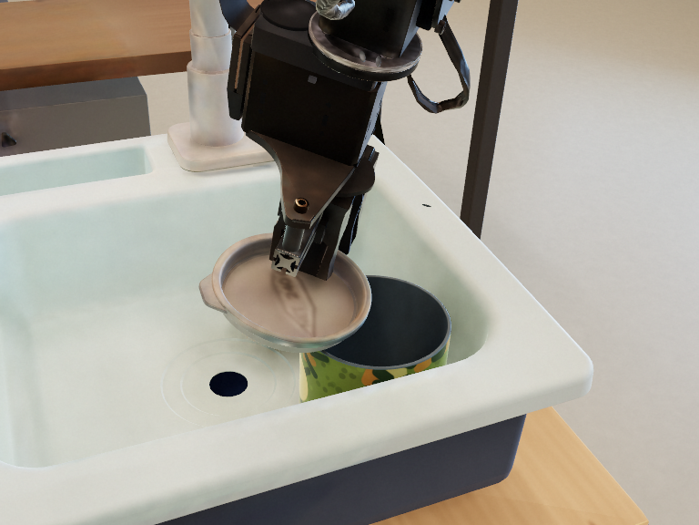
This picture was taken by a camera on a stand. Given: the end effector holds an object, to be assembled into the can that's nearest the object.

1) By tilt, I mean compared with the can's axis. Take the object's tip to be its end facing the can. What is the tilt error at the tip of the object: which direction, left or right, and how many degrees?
Left, 11°

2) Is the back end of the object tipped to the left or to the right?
right

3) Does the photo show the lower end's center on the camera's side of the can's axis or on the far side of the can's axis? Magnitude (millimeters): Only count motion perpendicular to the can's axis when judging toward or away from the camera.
Far side, 0.5 mm

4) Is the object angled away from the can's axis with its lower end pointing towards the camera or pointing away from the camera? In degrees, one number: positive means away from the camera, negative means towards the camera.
6

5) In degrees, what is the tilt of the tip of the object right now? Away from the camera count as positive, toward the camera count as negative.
+6°
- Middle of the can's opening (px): (375, 318)
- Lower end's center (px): (289, 300)
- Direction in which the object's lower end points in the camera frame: [-0.23, 0.74, 0.64]
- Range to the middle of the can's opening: 34.4 cm
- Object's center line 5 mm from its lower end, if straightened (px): (289, 290)
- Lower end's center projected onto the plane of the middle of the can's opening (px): (289, 314)
